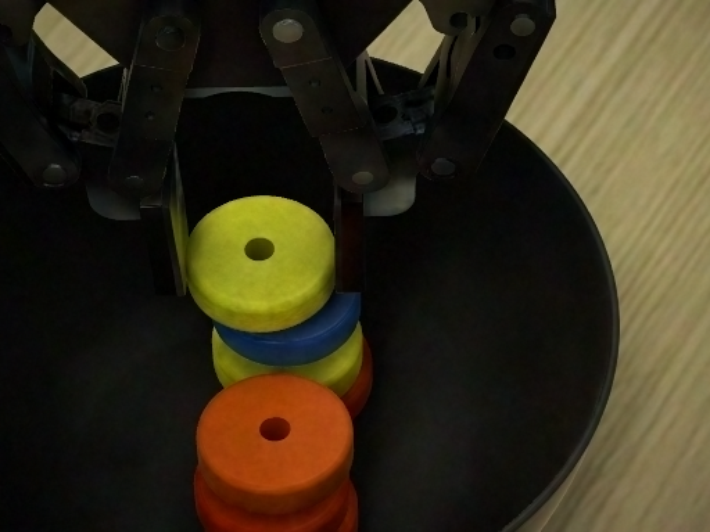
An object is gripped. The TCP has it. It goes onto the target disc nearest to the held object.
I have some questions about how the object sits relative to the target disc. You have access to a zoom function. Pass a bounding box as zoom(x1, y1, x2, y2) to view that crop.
zoom(40, 150, 380, 490)
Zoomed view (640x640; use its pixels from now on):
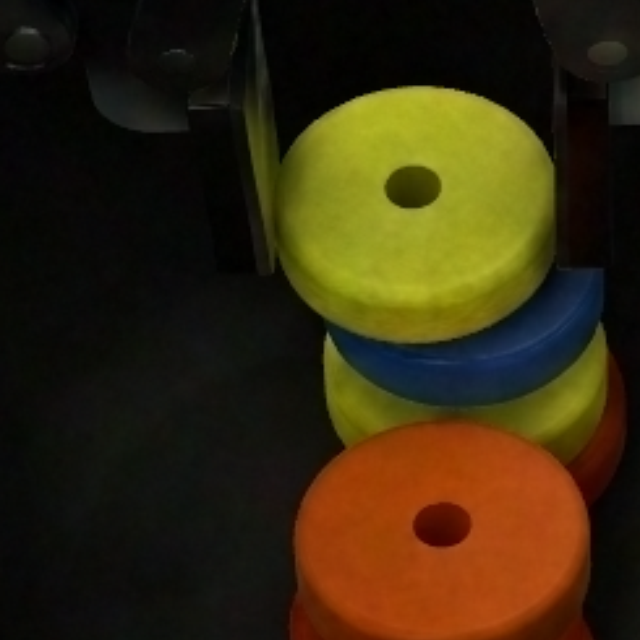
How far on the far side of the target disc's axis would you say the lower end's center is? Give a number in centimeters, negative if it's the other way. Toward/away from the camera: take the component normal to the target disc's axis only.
-0.1
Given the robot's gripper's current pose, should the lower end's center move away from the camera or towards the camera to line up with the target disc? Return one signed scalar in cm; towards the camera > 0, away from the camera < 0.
-0.1
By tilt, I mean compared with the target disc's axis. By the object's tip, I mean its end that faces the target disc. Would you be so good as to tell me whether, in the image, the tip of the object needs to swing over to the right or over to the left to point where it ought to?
It needs to swing 1.8° over to the left.
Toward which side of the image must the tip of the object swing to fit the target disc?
Left
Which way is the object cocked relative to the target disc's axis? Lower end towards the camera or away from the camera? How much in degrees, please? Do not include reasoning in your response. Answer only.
away, 0.6°
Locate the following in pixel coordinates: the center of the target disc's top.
(461, 252)
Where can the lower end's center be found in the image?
(419, 237)
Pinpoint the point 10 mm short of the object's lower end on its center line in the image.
(414, 189)
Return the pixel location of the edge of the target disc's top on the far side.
(456, 145)
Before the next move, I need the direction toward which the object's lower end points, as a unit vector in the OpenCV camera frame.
[0.03, 0.63, 0.78]
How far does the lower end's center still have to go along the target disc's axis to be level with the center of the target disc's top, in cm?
0.5 cm
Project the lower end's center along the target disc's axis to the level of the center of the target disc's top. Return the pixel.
(420, 261)
